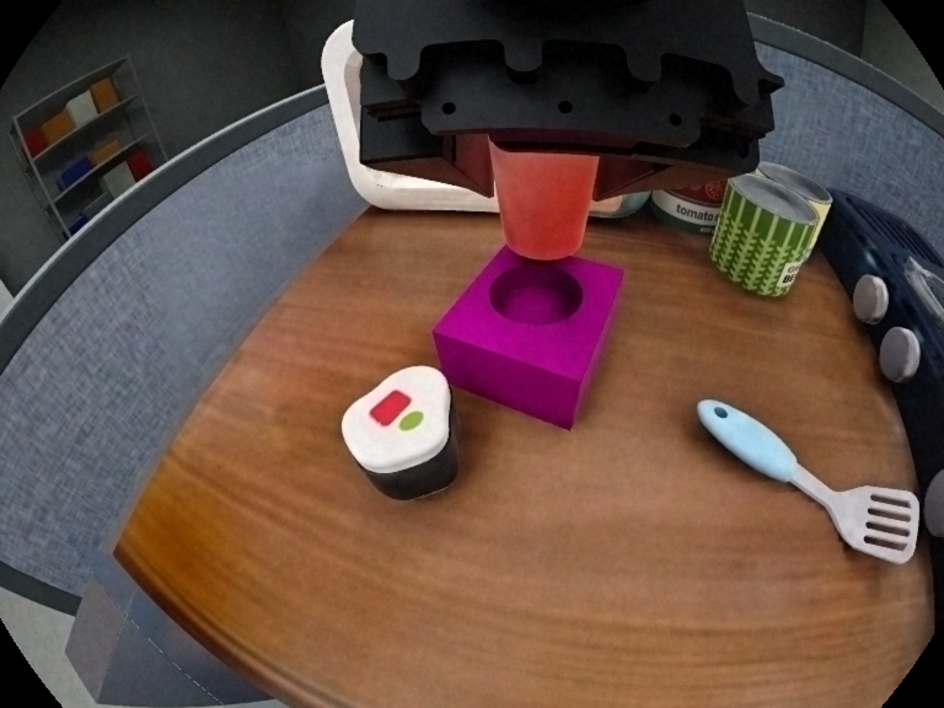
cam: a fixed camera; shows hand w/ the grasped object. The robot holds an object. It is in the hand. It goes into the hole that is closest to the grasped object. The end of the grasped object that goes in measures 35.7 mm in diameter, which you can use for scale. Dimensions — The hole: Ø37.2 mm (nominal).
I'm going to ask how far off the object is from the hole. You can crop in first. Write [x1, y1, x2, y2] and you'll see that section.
[380, 100, 630, 350]
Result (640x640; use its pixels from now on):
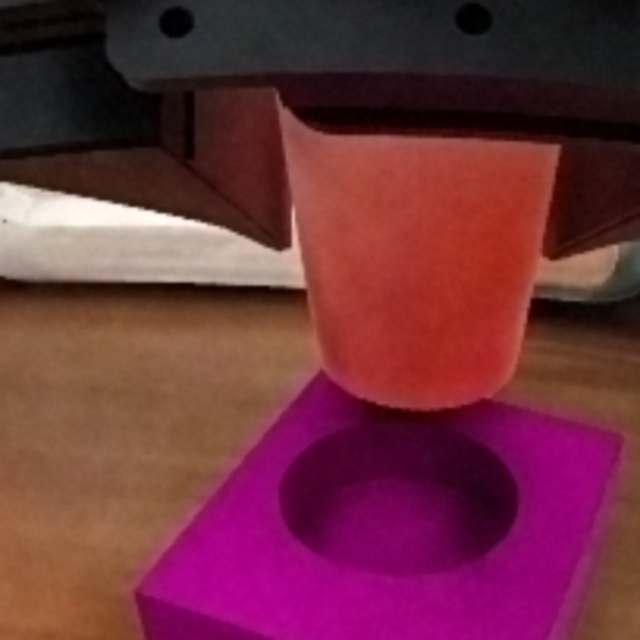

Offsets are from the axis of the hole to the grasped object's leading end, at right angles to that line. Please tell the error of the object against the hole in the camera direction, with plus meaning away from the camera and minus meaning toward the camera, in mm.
+25.7 mm

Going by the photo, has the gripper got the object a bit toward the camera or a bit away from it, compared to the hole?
A bit away from the camera, 25.7 mm.

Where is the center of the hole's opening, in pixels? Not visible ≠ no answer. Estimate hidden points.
(398, 491)

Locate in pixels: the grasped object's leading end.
(417, 364)

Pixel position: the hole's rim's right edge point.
(519, 495)

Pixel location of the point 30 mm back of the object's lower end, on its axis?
(420, 198)

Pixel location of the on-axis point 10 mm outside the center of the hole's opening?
(399, 438)

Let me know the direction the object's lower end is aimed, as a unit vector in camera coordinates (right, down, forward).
[0.09, 0.69, 0.72]

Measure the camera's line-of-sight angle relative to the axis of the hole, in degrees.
50.6 deg

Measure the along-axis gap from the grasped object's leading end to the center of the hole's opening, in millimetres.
7.0 mm

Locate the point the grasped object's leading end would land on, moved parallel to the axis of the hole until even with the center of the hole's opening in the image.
(417, 398)

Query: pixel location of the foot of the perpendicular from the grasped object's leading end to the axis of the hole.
(399, 454)

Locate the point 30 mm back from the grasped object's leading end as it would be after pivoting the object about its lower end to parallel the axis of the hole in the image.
(418, 201)
